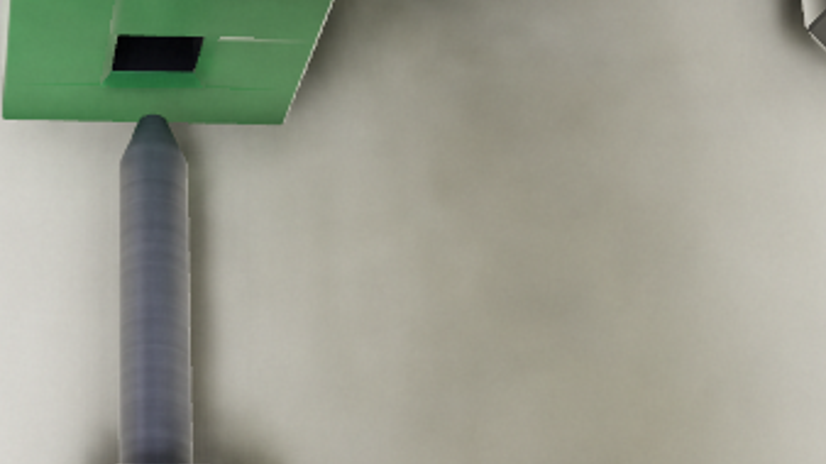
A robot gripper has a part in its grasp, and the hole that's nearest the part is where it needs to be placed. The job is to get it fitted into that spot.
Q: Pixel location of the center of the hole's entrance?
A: (157, 59)
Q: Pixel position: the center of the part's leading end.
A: (152, 118)
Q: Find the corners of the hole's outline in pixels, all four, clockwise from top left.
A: (117, 36), (205, 38), (195, 80), (112, 78)
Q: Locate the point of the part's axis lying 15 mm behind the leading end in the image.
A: (154, 305)
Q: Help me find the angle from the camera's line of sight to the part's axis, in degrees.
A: 59.6
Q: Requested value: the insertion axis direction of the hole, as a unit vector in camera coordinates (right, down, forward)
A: [0.01, -0.96, 0.27]
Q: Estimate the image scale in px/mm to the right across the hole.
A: 13.9
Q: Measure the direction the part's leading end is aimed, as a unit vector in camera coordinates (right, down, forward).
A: [0.01, -0.94, 0.34]
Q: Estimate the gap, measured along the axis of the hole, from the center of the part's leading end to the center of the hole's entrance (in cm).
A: 0.34
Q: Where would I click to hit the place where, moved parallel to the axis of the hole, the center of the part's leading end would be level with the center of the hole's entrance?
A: (152, 75)
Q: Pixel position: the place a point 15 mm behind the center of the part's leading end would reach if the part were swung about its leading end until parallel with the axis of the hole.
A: (154, 311)
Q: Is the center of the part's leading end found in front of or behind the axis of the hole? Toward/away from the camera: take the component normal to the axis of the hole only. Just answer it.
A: behind
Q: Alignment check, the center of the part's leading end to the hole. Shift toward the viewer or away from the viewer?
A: toward
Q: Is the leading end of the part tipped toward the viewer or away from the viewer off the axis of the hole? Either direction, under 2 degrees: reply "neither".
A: away
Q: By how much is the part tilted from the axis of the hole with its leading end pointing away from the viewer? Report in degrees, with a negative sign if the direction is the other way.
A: 4.2
